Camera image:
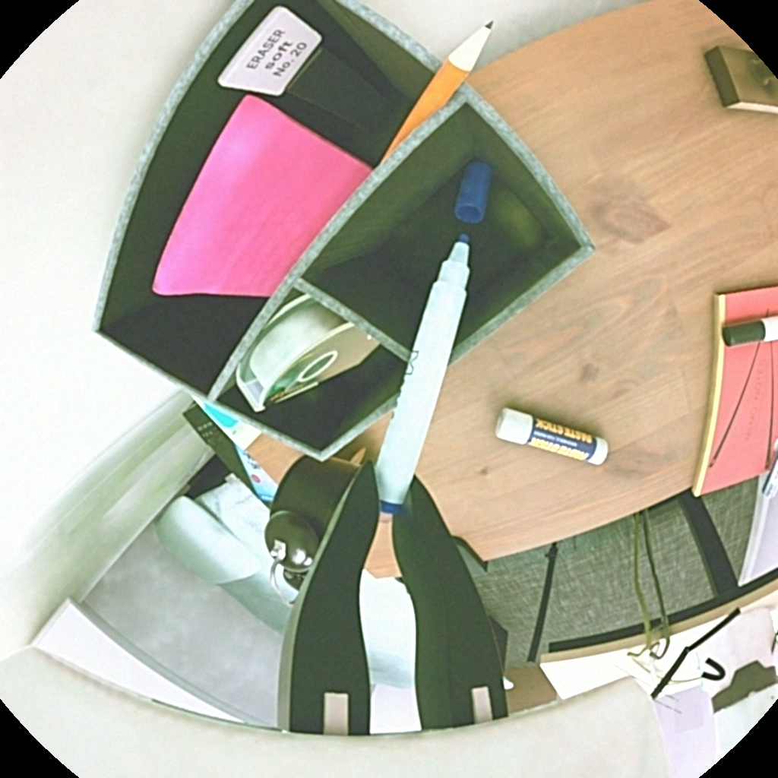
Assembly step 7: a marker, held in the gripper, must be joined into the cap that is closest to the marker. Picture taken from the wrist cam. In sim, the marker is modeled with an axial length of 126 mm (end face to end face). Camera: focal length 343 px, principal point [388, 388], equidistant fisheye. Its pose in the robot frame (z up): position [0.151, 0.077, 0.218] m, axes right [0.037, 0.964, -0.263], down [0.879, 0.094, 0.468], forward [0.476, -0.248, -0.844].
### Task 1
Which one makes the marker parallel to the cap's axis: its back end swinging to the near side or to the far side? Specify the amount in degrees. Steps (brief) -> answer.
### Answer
Leading end at [464, 236]
50 mm back along its center line: [436, 333]
If it were straight, that would be at [440, 333]
The difference has a component of 1.8 px to the far side
At about 0.8 px/mm, that's 1.8 / 0.8 = 2.2 mm
Its back end leans asin(2.2 / 50) = 3° that way, so its leading end points to the near side
Answer: near side, 3°

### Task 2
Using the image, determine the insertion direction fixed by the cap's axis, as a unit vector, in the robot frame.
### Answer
[-0.76, 0.14, -0.64]

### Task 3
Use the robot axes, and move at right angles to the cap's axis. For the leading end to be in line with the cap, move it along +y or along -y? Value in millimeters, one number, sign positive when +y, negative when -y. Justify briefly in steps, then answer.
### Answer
Move right ≈ -0.6 mm, along [0.22, 0.97, -0.04]
Move to the far side ≈ 5.3 mm, along [0.62, -0.17, -0.77]
y: -0.6 × 0.97 + 5.3 × -0.17 = -1.5 mm
Answer: -1.5

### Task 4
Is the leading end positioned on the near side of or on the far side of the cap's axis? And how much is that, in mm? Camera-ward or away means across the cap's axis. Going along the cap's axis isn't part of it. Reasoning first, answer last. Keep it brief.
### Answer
Leading end at [464, 236], cap at [468, 213]
Gap along the axis ≈ 18.7 mm
Pushed straight in, it lands at [471, 207]
Its miss has a component of 6.6 px to the near side
Scale that way ≈ 1.25 px/mm
Offset = 6.6 / 1.25 = 5.3 mm
Answer: near side, 5.3 mm

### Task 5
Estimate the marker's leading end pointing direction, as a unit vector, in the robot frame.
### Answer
[-0.78, 0.18, -0.60]

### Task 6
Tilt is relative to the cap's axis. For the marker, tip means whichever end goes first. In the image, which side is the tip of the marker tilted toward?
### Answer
Right

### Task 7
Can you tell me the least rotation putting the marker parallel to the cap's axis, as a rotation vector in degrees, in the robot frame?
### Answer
[-2, -2, 1]

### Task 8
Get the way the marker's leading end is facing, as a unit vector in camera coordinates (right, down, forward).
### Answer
[0.30, -0.95, 0.10]

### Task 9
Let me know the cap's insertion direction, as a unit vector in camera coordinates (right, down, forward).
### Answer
[0.28, -0.95, 0.14]

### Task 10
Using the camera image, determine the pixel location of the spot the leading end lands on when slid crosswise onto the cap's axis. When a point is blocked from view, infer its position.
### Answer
[462, 242]
